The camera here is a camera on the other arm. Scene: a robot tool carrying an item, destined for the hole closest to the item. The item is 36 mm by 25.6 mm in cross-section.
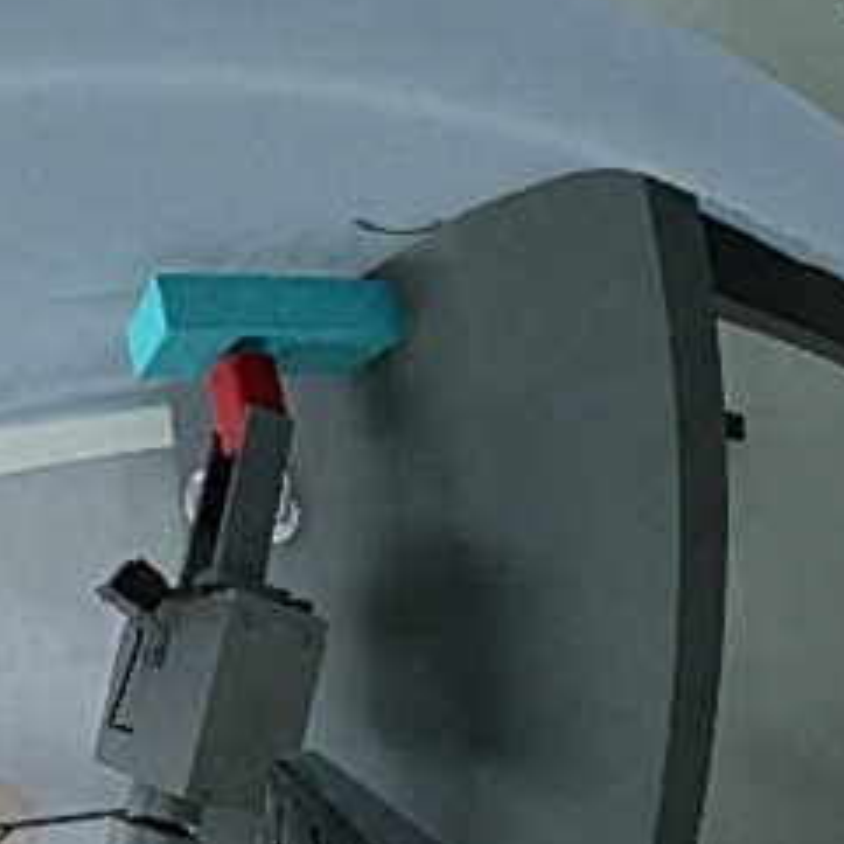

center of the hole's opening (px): (255, 349)
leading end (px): (240, 363)
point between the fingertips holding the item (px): (251, 428)
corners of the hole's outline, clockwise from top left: (240, 335), (295, 335), (268, 362), (216, 363)
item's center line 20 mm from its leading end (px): (248, 399)
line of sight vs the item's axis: 72°
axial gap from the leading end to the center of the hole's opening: 1.9 mm
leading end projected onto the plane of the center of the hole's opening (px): (240, 360)

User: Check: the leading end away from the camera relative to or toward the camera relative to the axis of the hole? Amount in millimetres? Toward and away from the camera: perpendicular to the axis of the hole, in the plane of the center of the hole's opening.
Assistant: Hard to tell from this view: somewhere between 3.0 mm away and 25.0 mm away. I'd look again from closer, or from another side.

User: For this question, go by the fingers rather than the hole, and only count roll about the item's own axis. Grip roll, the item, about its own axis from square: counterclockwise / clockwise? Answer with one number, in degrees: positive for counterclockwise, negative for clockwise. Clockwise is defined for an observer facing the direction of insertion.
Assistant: +1

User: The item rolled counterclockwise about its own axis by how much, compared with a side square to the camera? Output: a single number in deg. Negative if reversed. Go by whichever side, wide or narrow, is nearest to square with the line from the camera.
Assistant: -25

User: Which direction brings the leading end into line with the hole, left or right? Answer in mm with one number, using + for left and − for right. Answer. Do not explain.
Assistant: -8.4

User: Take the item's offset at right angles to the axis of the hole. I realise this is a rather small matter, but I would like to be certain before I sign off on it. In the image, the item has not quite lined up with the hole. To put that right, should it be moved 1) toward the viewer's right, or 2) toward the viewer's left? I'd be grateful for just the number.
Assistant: 1
